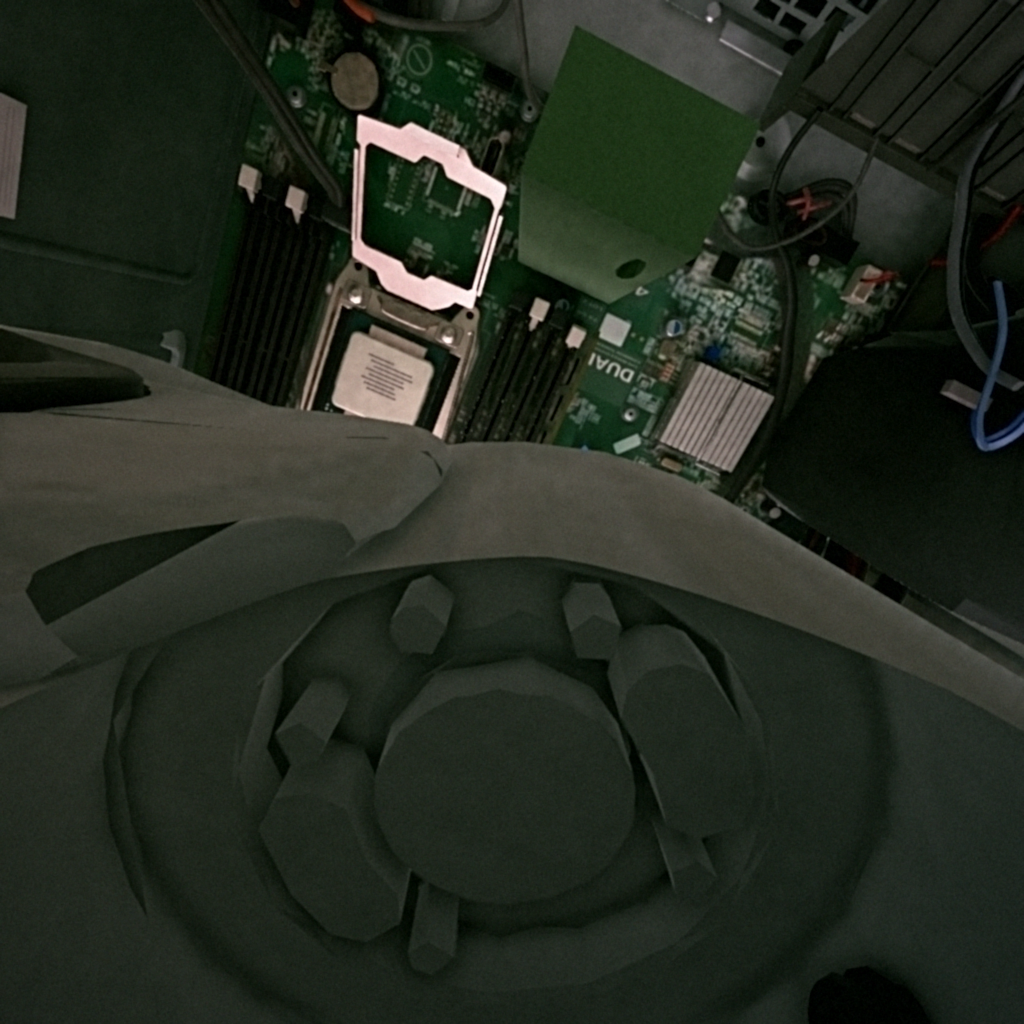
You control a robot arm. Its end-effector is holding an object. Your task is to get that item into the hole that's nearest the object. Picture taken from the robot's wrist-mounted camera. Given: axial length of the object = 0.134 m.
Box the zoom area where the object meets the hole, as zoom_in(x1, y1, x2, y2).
zoom_in(410, 160, 740, 490)
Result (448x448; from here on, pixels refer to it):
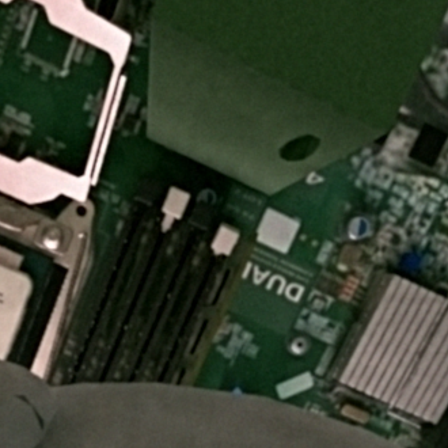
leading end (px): (245, 238)
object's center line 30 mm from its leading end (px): (195, 352)
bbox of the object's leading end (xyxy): [233, 230, 260, 246]
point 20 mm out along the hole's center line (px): (261, 230)
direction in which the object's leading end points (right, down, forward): [0.40, -0.90, -0.18]
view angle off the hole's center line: 78°
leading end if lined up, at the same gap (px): (255, 244)
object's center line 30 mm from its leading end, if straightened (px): (195, 352)
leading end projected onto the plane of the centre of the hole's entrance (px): (289, 142)
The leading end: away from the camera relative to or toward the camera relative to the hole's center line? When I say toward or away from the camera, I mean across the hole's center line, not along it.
toward
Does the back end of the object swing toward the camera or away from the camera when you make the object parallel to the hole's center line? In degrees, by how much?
away, 6°
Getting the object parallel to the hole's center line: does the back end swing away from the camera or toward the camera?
away
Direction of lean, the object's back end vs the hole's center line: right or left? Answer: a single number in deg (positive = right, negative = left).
0
